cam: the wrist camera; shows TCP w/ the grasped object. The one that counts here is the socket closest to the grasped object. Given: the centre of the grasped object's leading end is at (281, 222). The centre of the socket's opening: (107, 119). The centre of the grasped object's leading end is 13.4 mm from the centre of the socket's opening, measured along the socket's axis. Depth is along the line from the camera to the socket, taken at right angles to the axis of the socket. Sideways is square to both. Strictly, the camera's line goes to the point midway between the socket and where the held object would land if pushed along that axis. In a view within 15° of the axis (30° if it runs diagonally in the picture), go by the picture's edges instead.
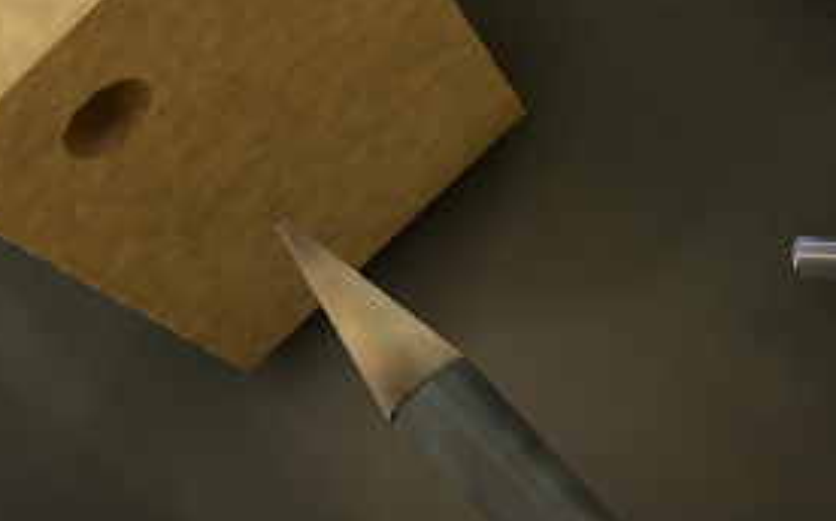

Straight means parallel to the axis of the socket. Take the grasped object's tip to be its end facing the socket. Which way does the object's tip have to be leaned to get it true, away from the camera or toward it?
Away
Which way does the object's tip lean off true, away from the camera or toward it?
Toward
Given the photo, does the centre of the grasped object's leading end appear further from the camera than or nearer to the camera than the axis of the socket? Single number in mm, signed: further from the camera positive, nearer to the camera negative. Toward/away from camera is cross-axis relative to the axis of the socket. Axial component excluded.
+4.8
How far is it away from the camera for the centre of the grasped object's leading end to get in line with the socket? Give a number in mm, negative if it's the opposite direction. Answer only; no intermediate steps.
-4.8
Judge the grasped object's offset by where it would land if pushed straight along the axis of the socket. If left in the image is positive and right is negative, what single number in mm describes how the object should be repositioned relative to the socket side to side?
+4.6 mm
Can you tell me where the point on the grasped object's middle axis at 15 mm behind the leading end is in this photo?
(419, 375)
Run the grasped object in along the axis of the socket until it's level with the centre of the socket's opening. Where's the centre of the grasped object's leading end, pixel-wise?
(174, 103)
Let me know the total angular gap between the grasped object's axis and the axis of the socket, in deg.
6 degrees
